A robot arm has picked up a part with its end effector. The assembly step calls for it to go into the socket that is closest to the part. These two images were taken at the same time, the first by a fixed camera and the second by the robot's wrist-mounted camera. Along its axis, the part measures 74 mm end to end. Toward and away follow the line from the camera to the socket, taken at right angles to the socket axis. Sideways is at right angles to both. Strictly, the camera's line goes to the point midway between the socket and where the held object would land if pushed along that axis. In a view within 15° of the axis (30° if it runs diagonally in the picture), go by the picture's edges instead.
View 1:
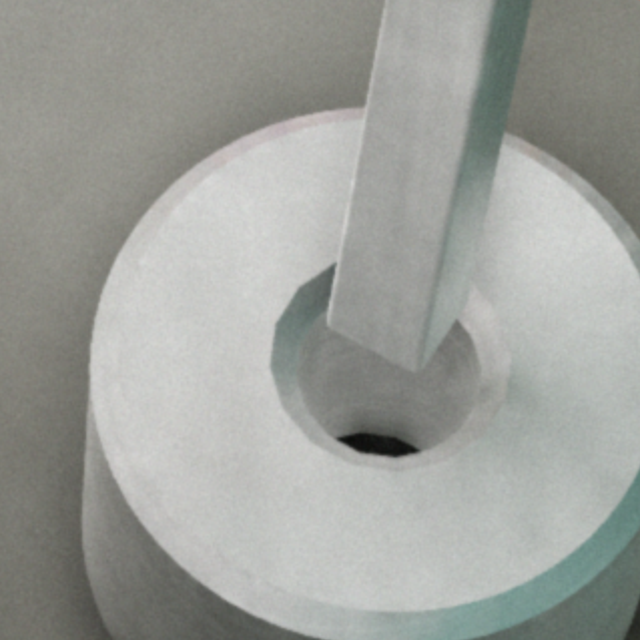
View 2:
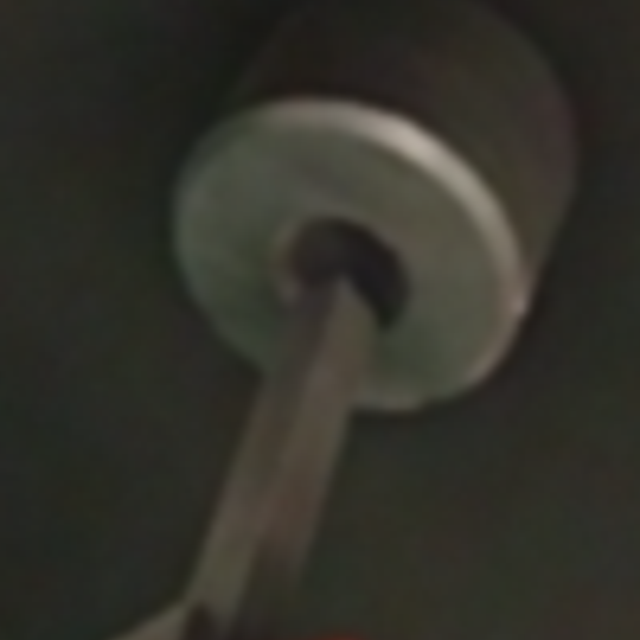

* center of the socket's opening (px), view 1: (390, 361)
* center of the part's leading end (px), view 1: (396, 315)
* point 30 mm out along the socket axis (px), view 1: (418, 179)
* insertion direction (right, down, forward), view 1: [-0.11, 0.41, 0.91]
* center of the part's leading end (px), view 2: (336, 305)
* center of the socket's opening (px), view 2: (338, 274)
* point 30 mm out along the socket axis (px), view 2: (250, 437)
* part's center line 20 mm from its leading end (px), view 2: (295, 430)
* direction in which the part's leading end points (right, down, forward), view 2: [0.22, -0.79, 0.57]
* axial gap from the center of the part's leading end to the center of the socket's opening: 4.6 mm
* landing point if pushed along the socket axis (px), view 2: (348, 282)
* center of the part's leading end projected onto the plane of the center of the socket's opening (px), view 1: (392, 341)

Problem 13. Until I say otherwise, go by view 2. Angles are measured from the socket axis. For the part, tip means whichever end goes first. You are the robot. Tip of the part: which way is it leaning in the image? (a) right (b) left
b

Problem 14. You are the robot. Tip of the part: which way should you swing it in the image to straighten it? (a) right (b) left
a

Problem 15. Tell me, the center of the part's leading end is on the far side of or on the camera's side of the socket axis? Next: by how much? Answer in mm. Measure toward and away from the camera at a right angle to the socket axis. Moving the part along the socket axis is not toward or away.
0.3 mm to the far side

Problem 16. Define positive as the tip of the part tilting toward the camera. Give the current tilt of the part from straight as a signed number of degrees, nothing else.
3.3

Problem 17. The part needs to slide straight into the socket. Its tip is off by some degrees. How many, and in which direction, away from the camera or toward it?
3.3 degrees, toward the camera.

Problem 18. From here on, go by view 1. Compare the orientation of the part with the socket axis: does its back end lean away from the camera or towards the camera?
away

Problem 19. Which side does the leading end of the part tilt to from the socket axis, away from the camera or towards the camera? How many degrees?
7.5° towards
